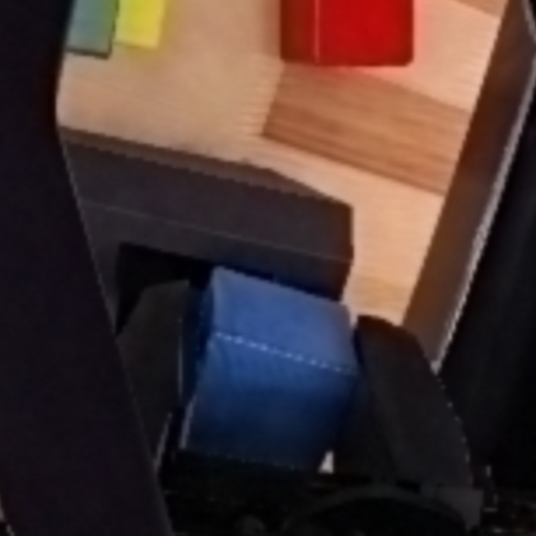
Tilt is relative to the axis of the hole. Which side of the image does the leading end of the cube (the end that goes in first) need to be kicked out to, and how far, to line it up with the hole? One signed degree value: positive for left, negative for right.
-4°
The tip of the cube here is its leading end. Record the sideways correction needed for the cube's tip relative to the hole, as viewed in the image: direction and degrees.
Right, 4°
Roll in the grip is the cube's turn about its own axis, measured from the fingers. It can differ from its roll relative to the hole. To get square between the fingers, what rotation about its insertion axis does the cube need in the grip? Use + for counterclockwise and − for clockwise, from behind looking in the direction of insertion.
9°
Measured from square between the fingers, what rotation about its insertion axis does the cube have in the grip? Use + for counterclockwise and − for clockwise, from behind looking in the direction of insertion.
-9°
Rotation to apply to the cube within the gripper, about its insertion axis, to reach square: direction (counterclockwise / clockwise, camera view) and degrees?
counterclockwise, 9°
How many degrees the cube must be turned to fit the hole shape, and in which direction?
8° counterclockwise
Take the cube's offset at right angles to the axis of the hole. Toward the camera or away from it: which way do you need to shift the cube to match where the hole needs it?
Away
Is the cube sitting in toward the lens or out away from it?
in
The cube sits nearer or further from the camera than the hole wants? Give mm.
Nearer, 5.9 mm.
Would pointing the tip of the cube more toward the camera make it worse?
No
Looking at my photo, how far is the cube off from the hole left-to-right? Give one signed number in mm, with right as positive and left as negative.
+16.4 mm
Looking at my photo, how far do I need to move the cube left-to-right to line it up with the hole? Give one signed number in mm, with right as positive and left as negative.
-16.4 mm
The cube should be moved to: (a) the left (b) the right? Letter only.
a
